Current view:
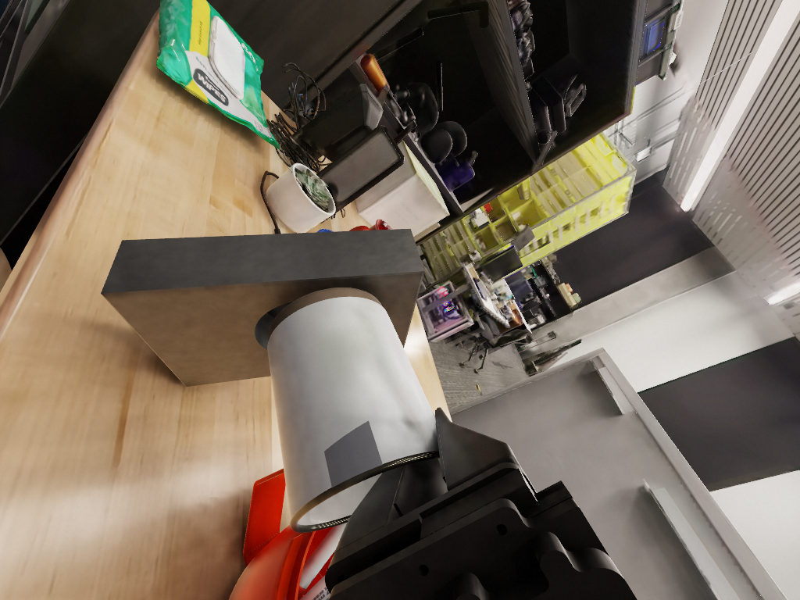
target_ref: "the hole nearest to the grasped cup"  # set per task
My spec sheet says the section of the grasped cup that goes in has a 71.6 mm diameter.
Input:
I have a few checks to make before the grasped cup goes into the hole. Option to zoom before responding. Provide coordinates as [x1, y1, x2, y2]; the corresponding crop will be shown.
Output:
[120, 140, 550, 570]
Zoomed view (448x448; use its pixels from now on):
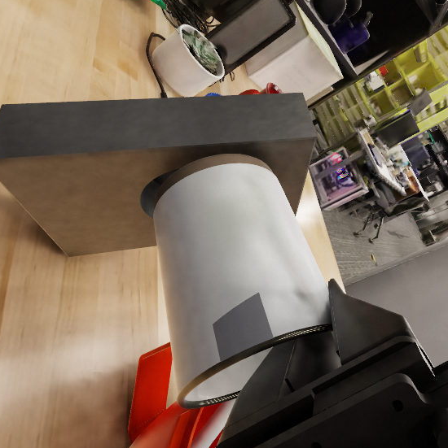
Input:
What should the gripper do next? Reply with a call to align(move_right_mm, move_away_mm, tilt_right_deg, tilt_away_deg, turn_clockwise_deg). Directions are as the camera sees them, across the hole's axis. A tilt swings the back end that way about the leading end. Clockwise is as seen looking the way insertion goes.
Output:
align(-8.8, 19.6, -9, 5, 0)
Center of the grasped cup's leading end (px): [216, 193]
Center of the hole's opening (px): [202, 199]
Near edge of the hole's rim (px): [198, 164]
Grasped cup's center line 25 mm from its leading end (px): [227, 228]
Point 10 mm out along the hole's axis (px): [202, 213]
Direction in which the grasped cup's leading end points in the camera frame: [-0.36, -0.72, 0.60]
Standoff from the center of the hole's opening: 9.0 mm
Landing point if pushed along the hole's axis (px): [215, 180]
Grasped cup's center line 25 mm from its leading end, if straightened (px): [220, 232]
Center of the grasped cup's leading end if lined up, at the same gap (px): [202, 212]
